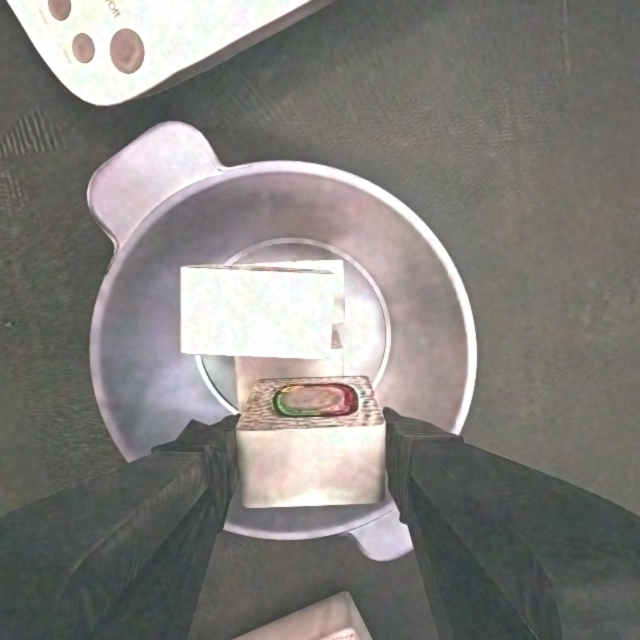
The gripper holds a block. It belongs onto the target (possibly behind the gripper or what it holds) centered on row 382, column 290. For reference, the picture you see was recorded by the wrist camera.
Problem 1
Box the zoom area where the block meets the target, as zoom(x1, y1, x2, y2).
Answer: zoom(200, 260, 480, 540)
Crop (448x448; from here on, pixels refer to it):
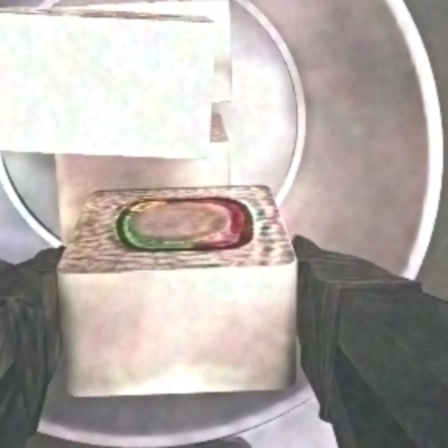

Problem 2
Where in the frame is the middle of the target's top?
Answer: (144, 195)

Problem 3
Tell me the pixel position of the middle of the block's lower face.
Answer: (182, 233)

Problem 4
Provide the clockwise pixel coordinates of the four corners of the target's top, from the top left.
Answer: (55, 151), (227, 140), (232, 238), (63, 249)

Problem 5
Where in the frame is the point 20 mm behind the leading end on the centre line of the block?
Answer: (182, 280)

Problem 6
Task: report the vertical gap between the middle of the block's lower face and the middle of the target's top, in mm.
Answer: 2

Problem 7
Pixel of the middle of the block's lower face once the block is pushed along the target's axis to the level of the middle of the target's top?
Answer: (181, 230)

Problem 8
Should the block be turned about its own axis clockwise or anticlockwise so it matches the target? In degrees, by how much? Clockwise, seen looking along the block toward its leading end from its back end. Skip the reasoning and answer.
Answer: 1.3 degrees anticlockwise

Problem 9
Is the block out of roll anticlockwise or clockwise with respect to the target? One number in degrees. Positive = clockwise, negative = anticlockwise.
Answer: 1.3

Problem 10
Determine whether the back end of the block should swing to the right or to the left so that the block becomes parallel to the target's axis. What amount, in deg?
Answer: 1.2 degrees right

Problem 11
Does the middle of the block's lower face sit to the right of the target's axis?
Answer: yes

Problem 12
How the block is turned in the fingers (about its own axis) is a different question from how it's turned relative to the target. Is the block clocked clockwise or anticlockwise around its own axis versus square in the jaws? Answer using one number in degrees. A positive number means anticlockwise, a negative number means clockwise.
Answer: 1.2

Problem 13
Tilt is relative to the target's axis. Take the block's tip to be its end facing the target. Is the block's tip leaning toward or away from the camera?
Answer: It's leaning toward the camera.

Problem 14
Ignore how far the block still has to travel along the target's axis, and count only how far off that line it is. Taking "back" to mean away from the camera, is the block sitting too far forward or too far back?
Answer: too far back

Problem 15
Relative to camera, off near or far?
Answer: Far
